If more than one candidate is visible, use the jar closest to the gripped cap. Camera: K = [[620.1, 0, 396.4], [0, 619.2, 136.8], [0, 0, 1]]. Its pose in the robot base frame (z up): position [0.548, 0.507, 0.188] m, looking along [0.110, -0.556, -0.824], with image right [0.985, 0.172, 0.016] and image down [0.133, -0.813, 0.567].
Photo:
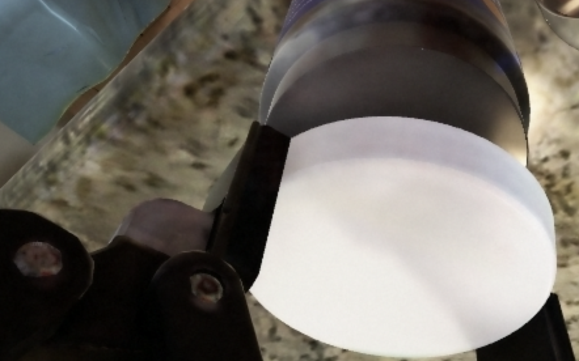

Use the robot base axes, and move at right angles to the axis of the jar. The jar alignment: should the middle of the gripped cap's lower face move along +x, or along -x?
-x
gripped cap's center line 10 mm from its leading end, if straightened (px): [397, 266]
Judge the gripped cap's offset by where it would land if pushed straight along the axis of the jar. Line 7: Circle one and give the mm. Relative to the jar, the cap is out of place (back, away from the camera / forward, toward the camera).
Back, away from the camera, 10.9 mm
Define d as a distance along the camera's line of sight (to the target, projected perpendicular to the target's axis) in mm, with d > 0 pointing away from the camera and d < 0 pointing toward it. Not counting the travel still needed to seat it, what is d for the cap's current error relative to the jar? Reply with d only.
10.9
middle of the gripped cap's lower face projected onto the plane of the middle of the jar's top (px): [395, 205]
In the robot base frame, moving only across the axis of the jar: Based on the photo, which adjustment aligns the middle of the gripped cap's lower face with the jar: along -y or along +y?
+y
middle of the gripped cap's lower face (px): [396, 232]
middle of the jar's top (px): [394, 167]
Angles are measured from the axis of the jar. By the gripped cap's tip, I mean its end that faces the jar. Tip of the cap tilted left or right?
Right
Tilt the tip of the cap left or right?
Left
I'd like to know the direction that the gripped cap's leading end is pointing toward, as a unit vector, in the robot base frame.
[0.09, 0.14, -0.99]
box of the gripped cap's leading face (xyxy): [245, 114, 553, 318]
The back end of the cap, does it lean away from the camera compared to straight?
Yes
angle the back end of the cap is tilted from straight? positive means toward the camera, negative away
-7°
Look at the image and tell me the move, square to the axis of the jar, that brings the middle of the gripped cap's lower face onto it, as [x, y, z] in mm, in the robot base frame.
[-2.1, 10.6, 0.0]
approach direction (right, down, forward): [-0.02, -0.57, 0.82]
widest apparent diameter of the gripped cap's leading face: 309 px
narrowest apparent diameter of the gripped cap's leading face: 201 px
